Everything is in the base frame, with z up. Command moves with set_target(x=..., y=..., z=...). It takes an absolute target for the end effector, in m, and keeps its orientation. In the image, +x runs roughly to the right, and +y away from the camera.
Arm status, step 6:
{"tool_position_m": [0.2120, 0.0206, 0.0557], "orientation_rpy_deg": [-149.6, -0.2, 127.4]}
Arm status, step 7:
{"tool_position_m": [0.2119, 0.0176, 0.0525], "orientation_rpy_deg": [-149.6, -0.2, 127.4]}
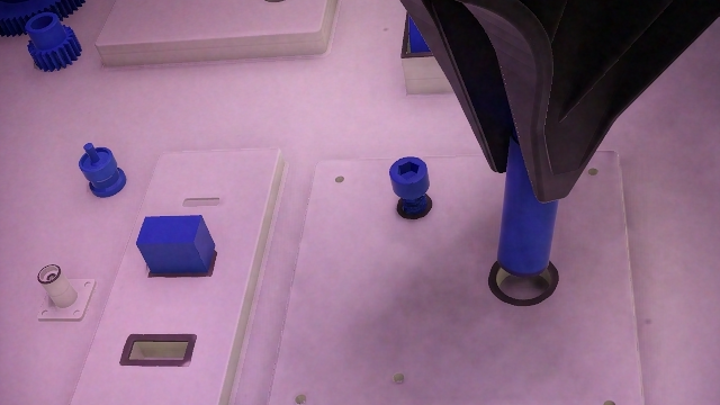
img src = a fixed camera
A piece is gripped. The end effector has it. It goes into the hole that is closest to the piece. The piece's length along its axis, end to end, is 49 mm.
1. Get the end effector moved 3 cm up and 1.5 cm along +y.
set_target(x=0.2119, y=0.0326, z=0.0825)
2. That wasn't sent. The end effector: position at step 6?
[0.2120, 0.0206, 0.0557]
